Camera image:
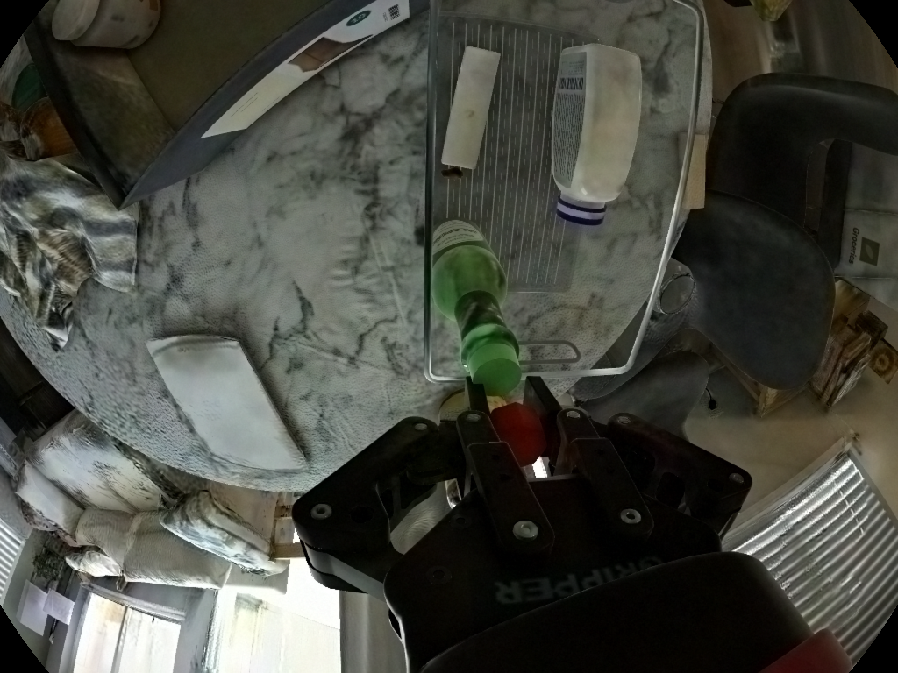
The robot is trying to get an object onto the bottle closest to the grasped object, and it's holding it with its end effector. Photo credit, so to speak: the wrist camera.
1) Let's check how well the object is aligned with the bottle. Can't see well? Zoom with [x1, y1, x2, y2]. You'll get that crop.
[430, 350, 570, 490]
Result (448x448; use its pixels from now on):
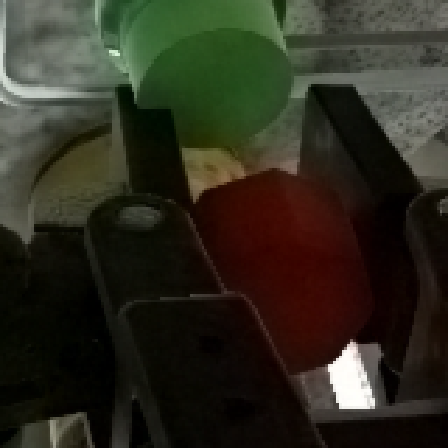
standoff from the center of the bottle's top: 21 mm
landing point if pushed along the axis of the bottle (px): (230, 138)
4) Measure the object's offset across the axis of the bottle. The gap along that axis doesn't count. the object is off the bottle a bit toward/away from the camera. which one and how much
away, 9 mm
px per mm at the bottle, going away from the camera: 5.4
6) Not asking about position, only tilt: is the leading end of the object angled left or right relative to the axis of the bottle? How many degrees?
1° right
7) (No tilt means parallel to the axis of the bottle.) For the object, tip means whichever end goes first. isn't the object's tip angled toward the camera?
no
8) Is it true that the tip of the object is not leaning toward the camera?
Yes
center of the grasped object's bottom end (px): (263, 248)
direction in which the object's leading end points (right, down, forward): [-0.02, -0.39, 0.92]
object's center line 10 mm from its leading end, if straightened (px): (280, 308)
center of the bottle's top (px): (216, 92)
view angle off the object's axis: 39°
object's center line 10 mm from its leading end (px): (276, 297)
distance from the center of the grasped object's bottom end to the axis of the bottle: 9 mm
